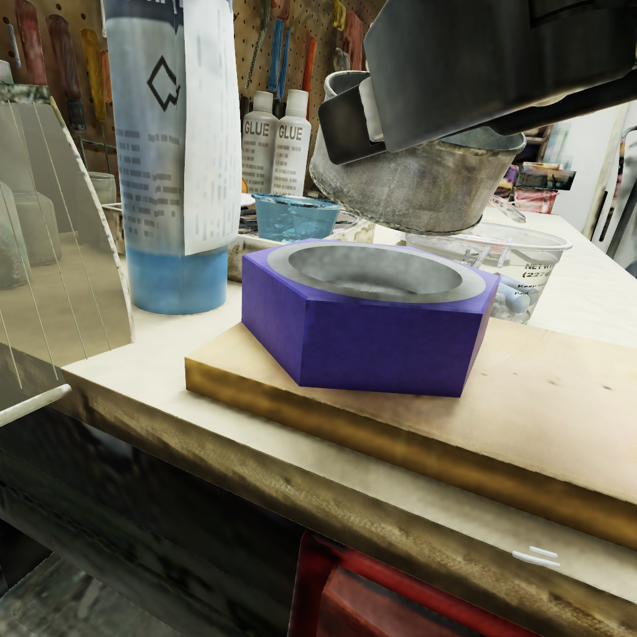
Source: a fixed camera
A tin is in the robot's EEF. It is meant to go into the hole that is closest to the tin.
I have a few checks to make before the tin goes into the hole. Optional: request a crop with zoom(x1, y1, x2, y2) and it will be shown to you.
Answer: zoom(200, 80, 560, 440)
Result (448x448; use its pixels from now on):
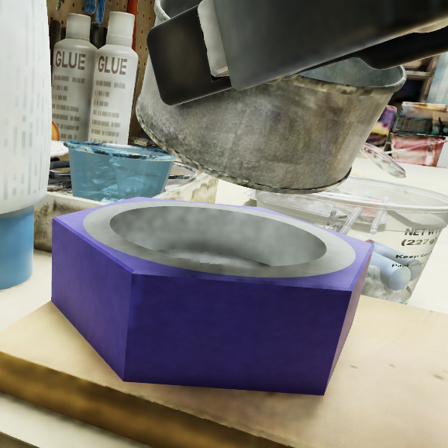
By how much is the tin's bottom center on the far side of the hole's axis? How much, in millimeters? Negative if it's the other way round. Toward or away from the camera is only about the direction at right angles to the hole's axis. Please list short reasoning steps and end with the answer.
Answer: Bottom at (243, 132), hole at (216, 230)
Gap along the axis ≈ 37.9 mm
Pushed straight in, it lands at (228, 229)
Its miss has a component of 2.9 px away from the camera
Scale that way ≈ 0.59 px/mm
Offset = 2.9 / 0.59 = 4.9 mm
Final answer: +4.9
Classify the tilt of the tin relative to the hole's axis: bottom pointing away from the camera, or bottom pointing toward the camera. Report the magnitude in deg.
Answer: Away, 20 degrees
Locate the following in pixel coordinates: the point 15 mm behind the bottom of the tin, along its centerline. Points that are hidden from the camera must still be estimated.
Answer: (257, 93)
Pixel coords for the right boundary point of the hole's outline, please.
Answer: (325, 244)
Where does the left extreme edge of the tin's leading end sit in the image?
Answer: (137, 100)
